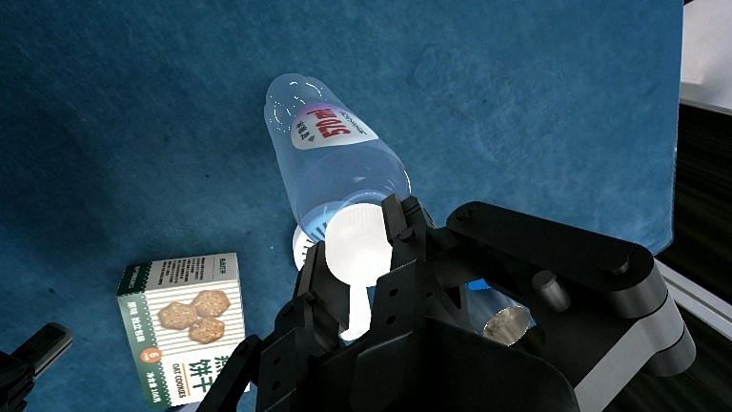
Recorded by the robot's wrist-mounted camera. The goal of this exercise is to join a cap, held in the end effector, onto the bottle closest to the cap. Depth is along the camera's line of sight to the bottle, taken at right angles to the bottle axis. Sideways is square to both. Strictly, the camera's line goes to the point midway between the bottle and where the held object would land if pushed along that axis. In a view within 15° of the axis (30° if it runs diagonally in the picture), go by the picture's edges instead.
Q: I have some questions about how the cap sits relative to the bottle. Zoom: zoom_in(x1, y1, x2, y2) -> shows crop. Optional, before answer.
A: zoom_in(260, 130, 430, 300)
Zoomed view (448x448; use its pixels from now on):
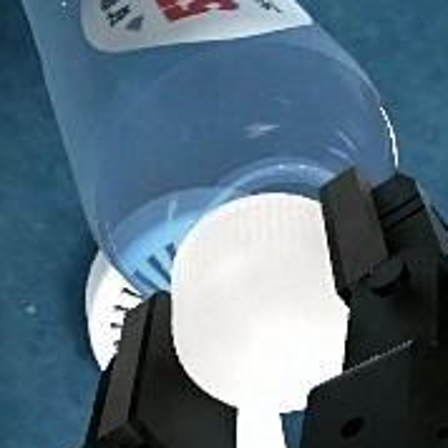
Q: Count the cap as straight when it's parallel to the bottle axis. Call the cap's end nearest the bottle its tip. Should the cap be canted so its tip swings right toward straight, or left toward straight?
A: Left
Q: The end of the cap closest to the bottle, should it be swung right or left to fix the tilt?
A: It should be swung left.
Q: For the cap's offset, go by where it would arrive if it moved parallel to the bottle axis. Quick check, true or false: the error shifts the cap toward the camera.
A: True
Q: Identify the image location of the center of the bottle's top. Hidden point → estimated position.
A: (280, 247)
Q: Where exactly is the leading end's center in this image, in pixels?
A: (271, 280)
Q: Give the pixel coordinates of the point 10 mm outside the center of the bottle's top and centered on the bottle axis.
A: (297, 276)
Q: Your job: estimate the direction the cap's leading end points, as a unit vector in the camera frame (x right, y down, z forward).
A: [-0.06, -0.47, 0.88]
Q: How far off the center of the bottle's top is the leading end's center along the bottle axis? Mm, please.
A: 12.6 mm
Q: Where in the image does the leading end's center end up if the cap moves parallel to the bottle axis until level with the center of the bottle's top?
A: (251, 243)
